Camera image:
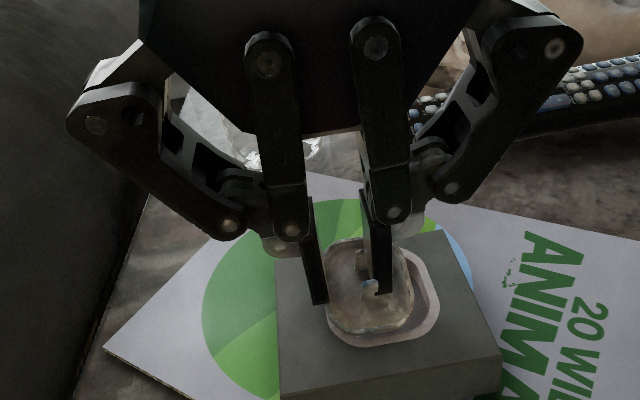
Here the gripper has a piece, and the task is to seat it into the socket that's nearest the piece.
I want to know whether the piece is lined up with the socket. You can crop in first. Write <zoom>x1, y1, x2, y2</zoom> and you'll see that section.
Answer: <zoom>240, 190, 450, 400</zoom>
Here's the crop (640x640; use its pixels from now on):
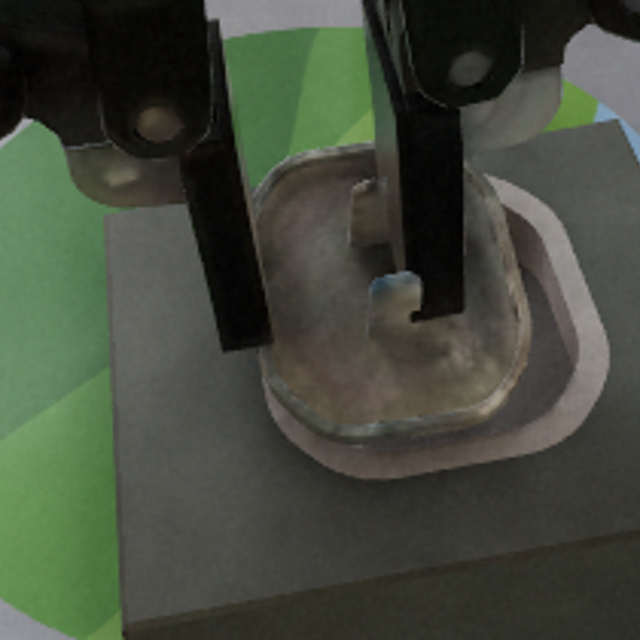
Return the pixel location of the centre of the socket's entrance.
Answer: [420, 310]
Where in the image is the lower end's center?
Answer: [382, 288]
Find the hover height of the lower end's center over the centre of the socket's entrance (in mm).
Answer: 7.0 mm
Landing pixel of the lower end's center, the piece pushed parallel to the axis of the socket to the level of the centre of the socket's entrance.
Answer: [388, 325]
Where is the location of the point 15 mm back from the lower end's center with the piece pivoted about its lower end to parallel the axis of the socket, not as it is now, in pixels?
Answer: [370, 204]
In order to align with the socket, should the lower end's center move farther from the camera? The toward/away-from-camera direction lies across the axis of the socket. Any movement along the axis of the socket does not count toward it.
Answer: Yes
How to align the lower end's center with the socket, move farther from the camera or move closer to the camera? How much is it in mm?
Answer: Farther, 1.9 mm
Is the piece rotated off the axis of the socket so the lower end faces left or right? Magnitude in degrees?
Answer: Left, 5°
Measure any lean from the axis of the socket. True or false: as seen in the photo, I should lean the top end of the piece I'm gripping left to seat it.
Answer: True
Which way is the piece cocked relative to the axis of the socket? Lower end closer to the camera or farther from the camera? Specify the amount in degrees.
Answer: Farther, 20°
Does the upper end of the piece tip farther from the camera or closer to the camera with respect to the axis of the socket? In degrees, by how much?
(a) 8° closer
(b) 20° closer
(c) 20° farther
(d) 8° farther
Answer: b
